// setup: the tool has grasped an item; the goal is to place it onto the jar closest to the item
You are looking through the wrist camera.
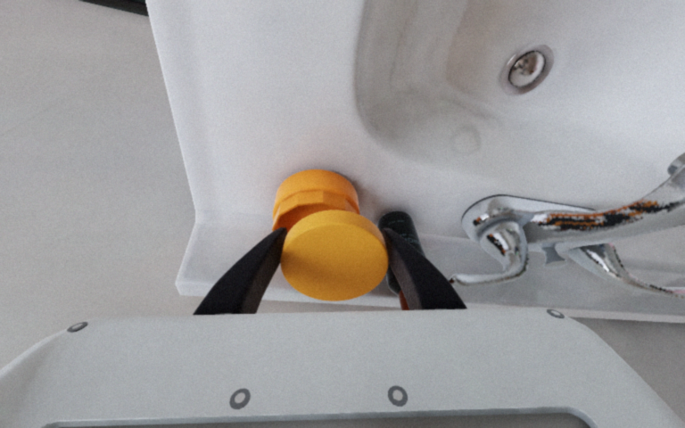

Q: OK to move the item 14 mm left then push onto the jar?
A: No. Tilt the item's tail end 11 deg away from the camera, pivoting on its leading end. Then make that move, and slide it straight on.
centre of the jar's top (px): [316, 233]
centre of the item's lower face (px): [334, 251]
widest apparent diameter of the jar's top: 86 px
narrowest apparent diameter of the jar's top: 56 px
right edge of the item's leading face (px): [384, 251]
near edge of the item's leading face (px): [336, 209]
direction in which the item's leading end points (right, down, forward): [-0.03, -0.56, 0.83]
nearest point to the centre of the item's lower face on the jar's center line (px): [315, 251]
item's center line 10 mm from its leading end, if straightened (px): [335, 262]
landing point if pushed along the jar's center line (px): [334, 233]
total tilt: 11 deg
